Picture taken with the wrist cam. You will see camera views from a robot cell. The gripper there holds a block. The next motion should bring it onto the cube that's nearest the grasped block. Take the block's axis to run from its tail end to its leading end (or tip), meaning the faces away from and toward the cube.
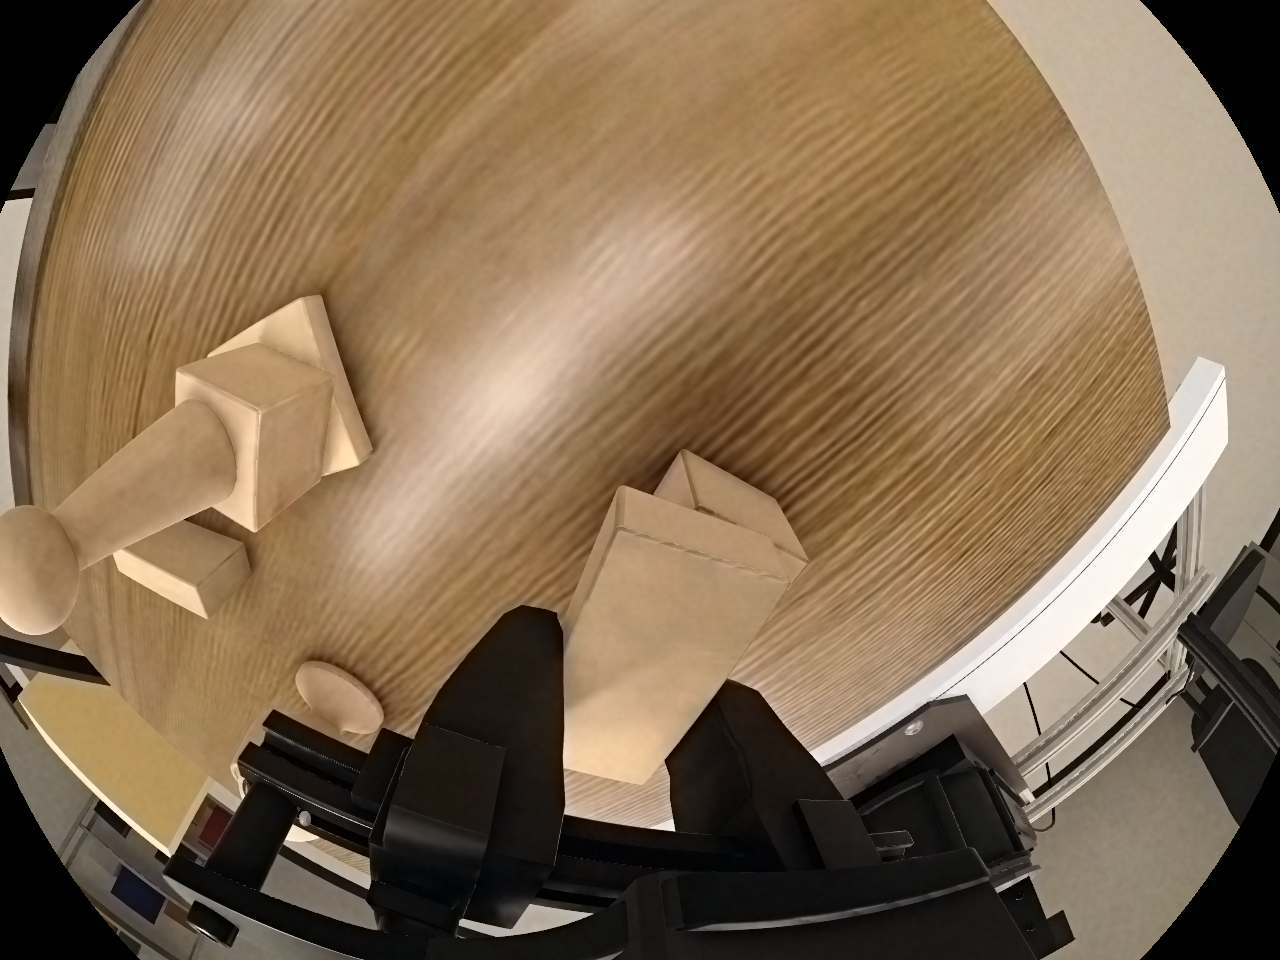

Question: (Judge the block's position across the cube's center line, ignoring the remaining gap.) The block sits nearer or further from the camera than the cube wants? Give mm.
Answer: Further, 2 mm.

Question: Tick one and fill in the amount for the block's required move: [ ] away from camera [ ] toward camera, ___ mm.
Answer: Toward camera, 2 mm

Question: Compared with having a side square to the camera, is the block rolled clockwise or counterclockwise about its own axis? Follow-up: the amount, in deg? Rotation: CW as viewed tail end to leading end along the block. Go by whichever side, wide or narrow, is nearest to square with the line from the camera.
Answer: 22° clockwise

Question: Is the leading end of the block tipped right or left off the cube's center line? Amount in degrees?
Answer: 1° left

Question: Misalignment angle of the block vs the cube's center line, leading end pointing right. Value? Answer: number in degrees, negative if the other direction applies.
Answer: -1

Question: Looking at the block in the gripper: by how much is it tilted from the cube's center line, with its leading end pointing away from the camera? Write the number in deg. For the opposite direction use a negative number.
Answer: +1

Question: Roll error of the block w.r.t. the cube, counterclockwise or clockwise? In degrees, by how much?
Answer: 7° counterclockwise

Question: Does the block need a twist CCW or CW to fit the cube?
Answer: It needs a 7° twist CW.

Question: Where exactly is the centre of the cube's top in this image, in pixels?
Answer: (718, 589)

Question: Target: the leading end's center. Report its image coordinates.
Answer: (633, 639)

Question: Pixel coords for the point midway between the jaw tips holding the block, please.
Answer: (617, 682)

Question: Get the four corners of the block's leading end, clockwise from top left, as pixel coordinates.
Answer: (619, 482), (772, 536), (643, 737), (526, 708)

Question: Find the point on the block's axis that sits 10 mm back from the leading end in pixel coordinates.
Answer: (633, 675)

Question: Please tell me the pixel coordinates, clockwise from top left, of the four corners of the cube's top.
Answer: (698, 502), (814, 561), (732, 656), (621, 613)

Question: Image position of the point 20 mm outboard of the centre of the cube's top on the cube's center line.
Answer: (733, 656)

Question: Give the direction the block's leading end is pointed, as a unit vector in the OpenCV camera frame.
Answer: [-0.02, -0.40, 0.92]

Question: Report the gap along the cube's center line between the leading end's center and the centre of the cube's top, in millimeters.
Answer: 10

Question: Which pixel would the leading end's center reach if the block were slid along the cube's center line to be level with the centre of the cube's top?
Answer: (633, 606)

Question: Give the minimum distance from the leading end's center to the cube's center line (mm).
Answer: 18
